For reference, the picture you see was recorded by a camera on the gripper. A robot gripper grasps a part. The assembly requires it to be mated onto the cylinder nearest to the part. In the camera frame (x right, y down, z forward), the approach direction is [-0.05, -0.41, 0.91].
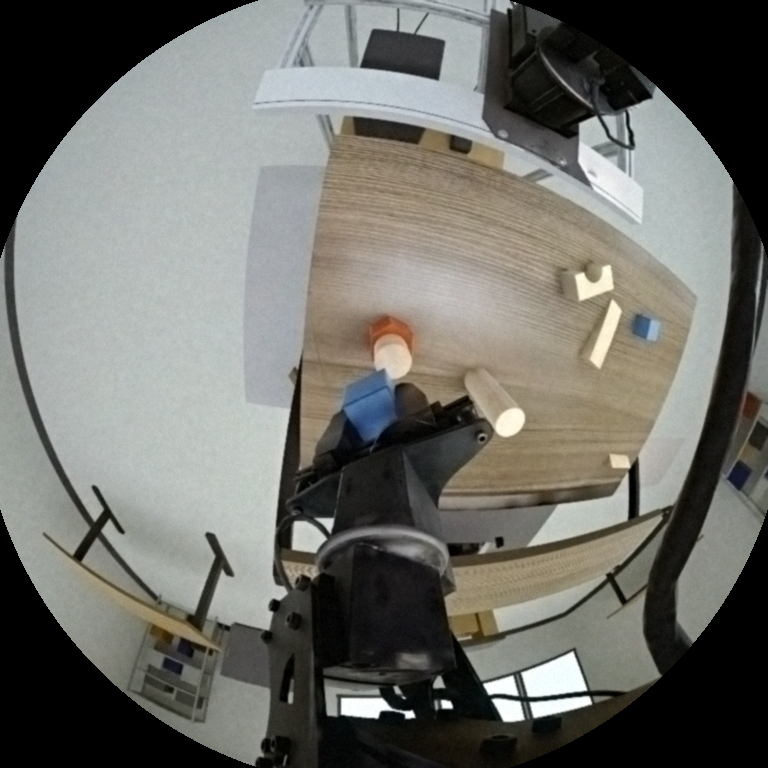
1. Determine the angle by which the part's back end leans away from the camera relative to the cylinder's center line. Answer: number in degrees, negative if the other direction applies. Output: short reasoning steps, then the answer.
If it were straight, the part would be seen about 26° from end-on
It's seen about 26° from end-on
Its back end leans 26 - 26 = 0°
Answer: 0
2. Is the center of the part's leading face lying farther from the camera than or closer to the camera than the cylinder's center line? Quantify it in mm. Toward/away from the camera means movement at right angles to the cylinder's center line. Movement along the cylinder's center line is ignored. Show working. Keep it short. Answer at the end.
Leading end at (374, 394), cylinder at (393, 362)
Gap along the axis ≈ 33.5 mm
Pushed straight on, it lands at (373, 375)
Its miss has a component of 10.3 px farther from the camera
Scale that way ≈ 1.21 px/mm
Offset = 10.3 / 1.21 = 8.5 mm
Answer: farther, 8.5 mm
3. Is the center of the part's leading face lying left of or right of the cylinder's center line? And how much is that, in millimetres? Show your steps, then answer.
Leading end at (374, 394), cylinder at (393, 362)
Gap along the axis ≈ 33.5 mm
Pushed straight on, it lands at (373, 375)
Its miss has a component of 21.3 px left
Scale that way ≈ 1.3 px/mm
Offset = 21.3 / 1.3 = 16.4 mm
Answer: left, 16.4 mm
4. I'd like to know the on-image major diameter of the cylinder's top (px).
38 px
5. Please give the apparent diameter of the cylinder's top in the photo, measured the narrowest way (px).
35 px
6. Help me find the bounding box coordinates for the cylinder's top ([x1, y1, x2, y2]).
[374, 343, 411, 379]
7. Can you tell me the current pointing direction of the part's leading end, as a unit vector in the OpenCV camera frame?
[-0.05, -0.40, 0.92]
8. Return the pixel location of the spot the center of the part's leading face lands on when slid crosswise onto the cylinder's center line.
(397, 379)
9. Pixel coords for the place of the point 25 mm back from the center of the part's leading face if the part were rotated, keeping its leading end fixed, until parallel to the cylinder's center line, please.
(375, 413)
